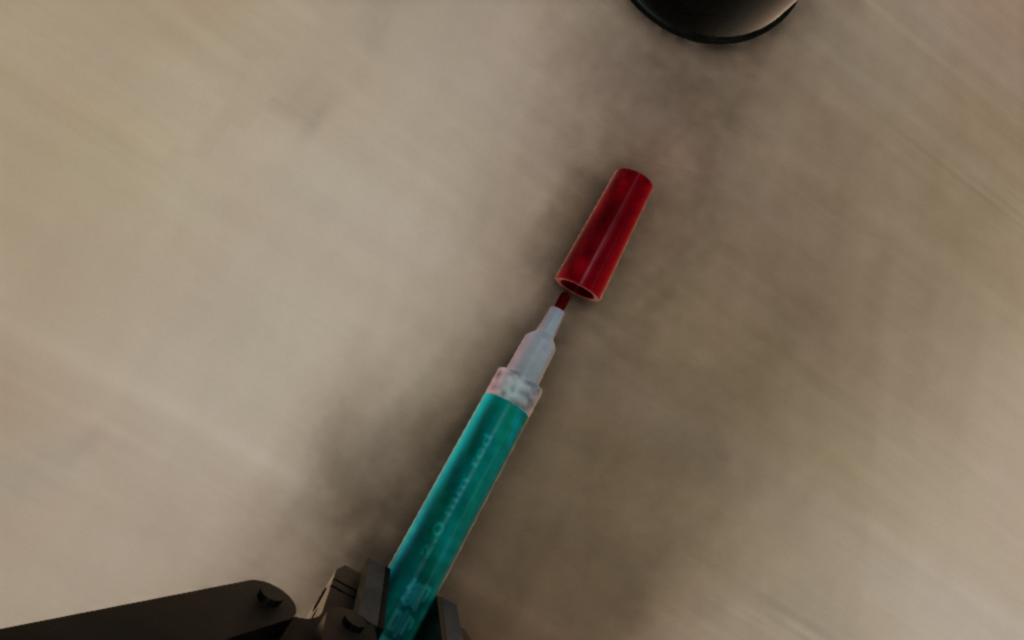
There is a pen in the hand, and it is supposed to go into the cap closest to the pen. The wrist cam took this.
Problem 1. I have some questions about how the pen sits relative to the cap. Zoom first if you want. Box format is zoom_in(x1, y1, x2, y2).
zoom_in(500, 250, 620, 370)
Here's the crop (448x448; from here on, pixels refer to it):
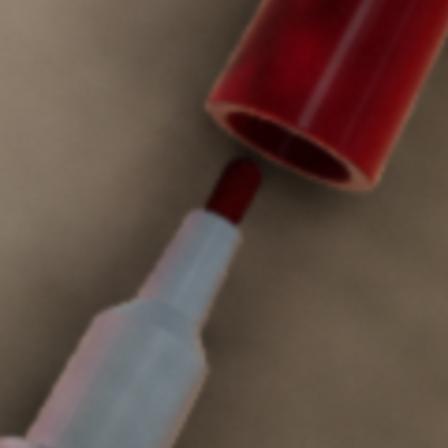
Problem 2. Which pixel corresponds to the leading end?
[250, 162]
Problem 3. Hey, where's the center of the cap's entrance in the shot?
[288, 147]
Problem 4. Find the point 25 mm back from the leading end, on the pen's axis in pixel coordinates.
[125, 394]
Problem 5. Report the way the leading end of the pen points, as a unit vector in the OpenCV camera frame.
[0.46, -0.82, 0.33]
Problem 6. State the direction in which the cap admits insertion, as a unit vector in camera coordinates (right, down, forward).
[0.47, -0.88, 0.12]
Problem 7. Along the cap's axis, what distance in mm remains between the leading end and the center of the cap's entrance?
2 mm
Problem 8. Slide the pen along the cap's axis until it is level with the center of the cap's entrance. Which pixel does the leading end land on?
[260, 142]
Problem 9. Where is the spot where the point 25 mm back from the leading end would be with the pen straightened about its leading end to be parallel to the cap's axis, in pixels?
[122, 405]
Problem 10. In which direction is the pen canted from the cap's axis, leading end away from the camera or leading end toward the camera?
Away
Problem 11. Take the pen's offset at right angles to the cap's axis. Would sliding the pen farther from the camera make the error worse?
Yes
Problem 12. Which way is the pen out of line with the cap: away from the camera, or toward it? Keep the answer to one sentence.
It is out of line away from the camera.
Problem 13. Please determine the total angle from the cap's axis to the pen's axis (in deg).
12°
